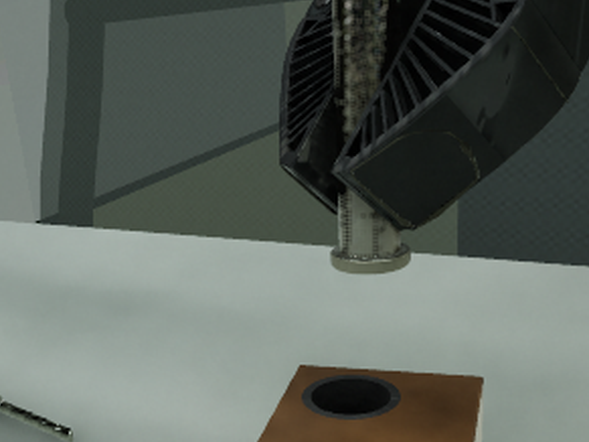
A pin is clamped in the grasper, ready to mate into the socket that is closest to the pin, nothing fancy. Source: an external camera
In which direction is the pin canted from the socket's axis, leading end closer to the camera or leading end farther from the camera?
closer

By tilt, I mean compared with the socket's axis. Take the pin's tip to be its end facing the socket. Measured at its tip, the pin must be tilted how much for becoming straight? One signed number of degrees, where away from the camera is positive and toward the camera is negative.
+2°

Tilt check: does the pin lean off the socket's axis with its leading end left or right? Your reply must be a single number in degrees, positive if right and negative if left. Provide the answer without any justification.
-1
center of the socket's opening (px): x=350, y=396
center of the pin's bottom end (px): x=370, y=264
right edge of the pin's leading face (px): x=410, y=262
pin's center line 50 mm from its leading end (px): x=366, y=42
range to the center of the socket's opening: 22.4 cm
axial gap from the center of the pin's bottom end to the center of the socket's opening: 35.1 mm
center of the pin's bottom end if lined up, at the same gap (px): x=345, y=265
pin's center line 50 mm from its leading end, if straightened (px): x=364, y=43
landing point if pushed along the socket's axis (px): x=373, y=395
